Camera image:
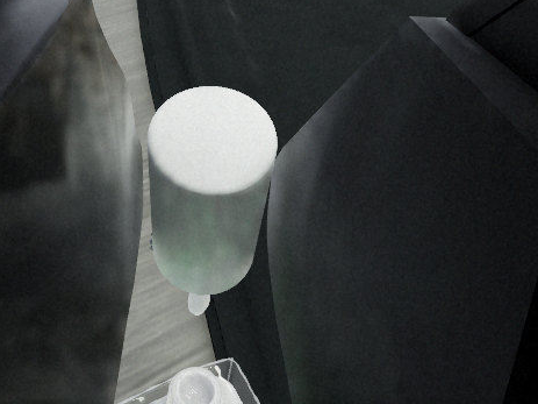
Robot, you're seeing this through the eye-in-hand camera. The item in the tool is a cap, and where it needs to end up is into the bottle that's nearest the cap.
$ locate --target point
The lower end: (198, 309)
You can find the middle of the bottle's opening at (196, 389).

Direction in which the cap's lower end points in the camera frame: [0.00, 0.64, 0.77]
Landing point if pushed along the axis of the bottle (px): (189, 380)
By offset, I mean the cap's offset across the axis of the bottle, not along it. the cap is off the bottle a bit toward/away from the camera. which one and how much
away, 2 mm
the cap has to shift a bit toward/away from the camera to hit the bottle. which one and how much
toward, 2 mm
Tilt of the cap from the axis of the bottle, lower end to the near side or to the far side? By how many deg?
Far side, 14 deg
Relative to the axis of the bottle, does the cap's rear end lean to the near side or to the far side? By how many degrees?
Near side, 14 deg
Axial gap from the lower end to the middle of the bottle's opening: 25 mm
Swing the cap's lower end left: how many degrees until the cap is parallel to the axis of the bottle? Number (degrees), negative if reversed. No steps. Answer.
1
